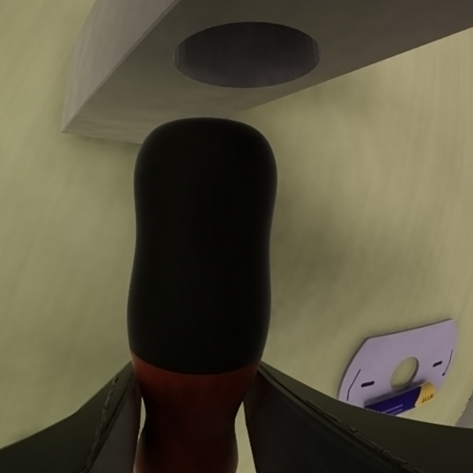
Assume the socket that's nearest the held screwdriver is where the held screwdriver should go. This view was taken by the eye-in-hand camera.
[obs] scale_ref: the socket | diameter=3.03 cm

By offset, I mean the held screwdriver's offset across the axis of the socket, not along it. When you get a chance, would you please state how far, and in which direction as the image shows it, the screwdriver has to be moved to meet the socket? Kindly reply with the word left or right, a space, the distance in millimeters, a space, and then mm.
right 9 mm
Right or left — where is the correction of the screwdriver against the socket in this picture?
Right
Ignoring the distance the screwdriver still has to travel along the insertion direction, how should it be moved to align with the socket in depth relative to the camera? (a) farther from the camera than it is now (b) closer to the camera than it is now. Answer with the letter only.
b
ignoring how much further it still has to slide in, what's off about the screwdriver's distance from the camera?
it's too far
